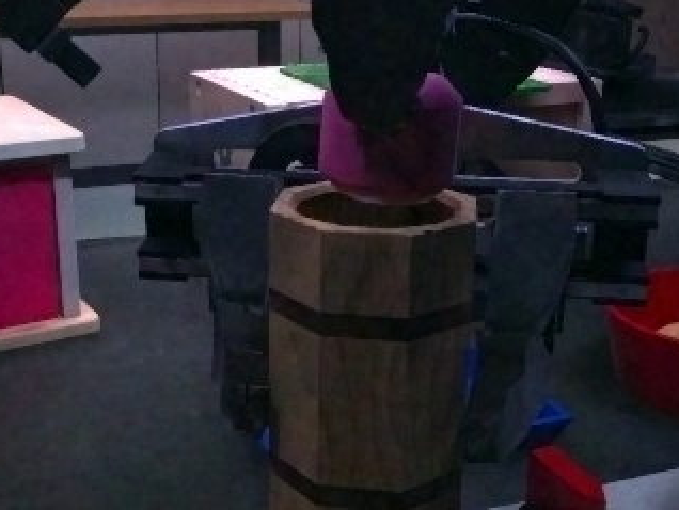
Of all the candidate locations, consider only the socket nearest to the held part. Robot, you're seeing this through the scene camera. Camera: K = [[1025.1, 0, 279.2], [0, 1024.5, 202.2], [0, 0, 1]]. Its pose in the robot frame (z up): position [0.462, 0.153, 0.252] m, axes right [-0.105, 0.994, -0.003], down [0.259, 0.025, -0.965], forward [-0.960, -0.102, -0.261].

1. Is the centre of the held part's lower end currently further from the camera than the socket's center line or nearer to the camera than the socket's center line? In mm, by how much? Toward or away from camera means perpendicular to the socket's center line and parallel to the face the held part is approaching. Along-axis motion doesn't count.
Nearer, 0.8 mm
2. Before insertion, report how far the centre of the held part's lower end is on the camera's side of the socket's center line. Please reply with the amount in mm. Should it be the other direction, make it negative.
+0.8
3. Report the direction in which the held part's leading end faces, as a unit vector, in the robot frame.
[0.00, -0.07, -1.00]
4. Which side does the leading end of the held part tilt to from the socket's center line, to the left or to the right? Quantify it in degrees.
Left, 4°
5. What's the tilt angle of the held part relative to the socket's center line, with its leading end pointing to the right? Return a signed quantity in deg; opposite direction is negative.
-4
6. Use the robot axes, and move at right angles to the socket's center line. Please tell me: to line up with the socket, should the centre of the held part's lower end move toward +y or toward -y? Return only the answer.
-y
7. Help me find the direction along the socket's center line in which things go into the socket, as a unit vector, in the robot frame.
[0.00, 0.00, -1.00]
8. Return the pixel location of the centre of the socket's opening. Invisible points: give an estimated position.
(376, 204)
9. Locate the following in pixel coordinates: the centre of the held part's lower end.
(385, 192)
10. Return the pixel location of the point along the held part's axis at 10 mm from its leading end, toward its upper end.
(389, 146)
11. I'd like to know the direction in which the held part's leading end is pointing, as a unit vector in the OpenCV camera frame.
[-0.06, 0.96, 0.27]
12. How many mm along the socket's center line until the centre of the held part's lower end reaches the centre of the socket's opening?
2.7 mm
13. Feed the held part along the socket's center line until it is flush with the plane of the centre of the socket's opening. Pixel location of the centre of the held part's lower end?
(384, 205)
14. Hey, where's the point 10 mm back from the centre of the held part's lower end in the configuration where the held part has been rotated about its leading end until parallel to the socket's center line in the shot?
(386, 145)
